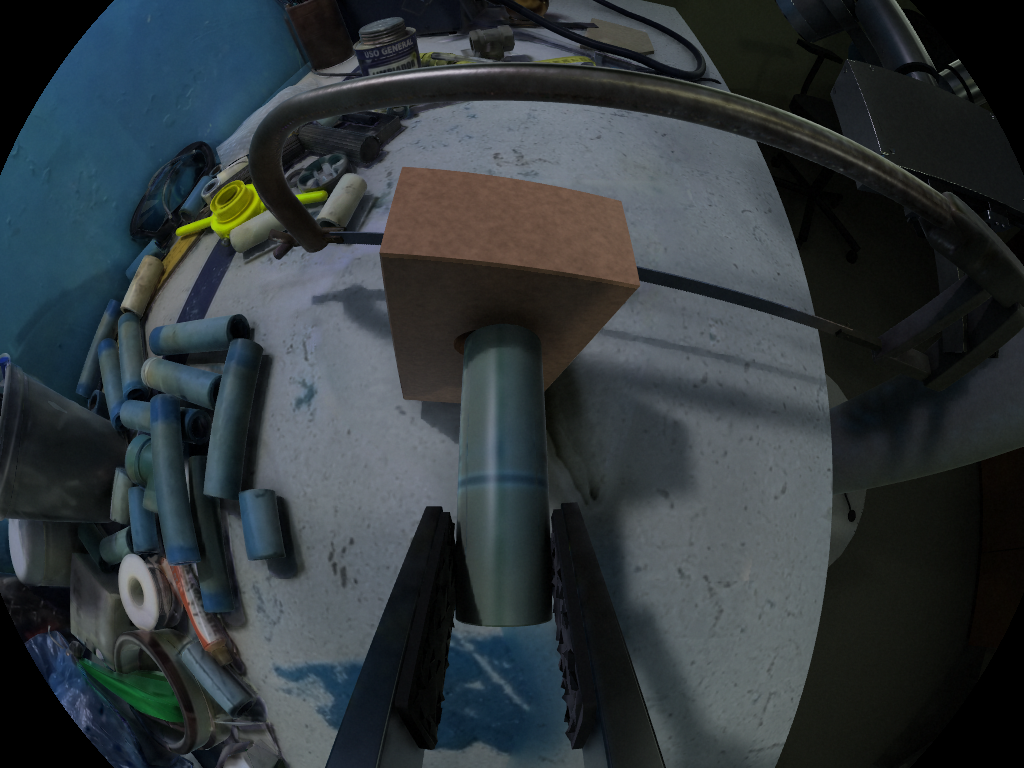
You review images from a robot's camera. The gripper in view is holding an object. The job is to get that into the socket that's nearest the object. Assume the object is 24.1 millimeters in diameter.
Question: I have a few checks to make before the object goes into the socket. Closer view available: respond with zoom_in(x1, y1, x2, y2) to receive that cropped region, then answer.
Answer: zoom_in(230, 230, 670, 670)
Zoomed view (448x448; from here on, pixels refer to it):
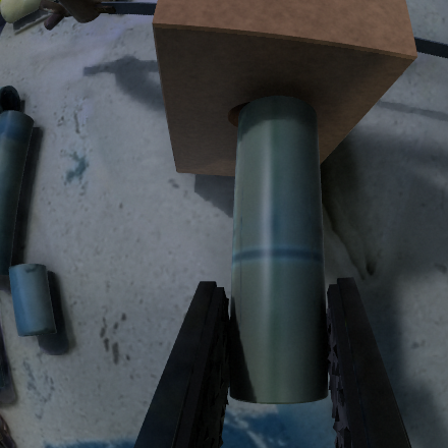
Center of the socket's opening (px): (264, 118)
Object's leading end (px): (277, 117)
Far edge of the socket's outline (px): (265, 132)
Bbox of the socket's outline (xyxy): [227, 100, 302, 132]
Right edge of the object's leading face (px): (316, 118)
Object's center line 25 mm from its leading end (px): (277, 193)
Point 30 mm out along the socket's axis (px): (263, 205)
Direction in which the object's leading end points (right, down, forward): [-0.01, -0.89, 0.46]
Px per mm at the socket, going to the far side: 1.3
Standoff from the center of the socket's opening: 0.0044 m
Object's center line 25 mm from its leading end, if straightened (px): (277, 196)
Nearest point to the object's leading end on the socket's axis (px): (264, 130)
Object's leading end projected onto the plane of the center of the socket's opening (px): (278, 105)
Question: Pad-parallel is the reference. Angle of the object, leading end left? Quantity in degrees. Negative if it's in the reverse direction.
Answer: -1
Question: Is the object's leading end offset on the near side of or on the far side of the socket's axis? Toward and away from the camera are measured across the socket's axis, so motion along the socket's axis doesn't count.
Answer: Near side
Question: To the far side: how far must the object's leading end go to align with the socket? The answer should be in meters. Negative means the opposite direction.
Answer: 0.0098
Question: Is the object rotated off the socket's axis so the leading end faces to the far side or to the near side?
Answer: Far side
